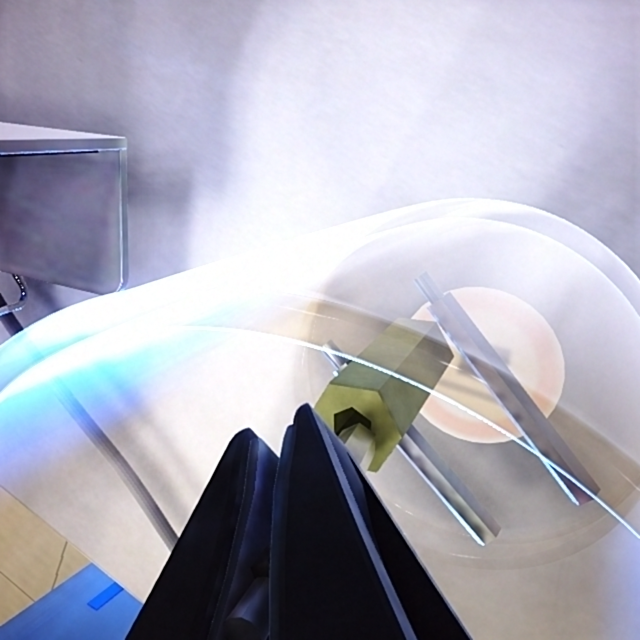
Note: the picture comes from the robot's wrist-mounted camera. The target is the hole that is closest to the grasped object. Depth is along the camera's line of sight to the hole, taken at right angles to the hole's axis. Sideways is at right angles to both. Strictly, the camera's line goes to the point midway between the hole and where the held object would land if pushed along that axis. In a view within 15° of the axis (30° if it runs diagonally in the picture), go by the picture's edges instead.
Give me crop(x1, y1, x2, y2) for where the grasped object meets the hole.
crop(300, 390, 420, 510)
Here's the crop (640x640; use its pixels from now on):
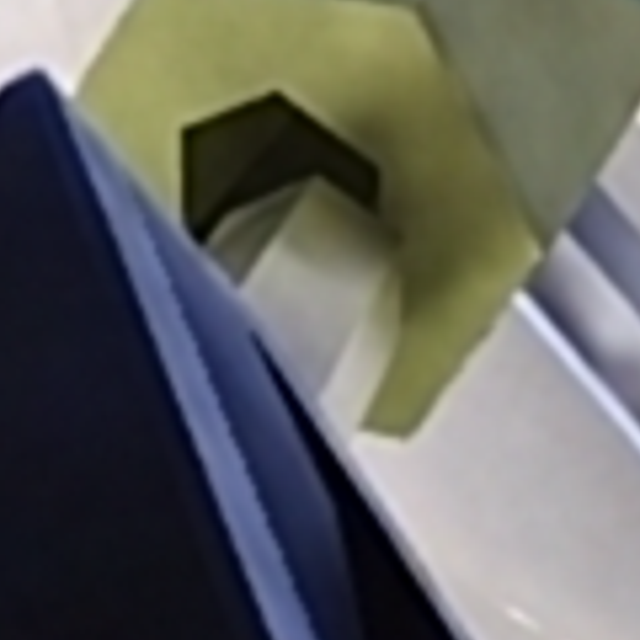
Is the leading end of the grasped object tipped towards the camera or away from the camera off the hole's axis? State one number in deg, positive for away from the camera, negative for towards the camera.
+15
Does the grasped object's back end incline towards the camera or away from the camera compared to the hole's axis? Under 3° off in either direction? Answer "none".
towards
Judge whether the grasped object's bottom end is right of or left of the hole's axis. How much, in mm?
right, 1.9 mm
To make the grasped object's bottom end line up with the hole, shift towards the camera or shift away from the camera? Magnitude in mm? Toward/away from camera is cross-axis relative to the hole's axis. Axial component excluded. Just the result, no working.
towards, 0.2 mm
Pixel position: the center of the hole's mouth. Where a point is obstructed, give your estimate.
(279, 205)
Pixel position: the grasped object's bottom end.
(313, 276)
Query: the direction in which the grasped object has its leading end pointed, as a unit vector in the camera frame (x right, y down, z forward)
[0.23, -0.09, 0.97]
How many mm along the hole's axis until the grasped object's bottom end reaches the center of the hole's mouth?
1.2 mm
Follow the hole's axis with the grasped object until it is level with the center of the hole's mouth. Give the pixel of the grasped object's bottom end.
(328, 255)
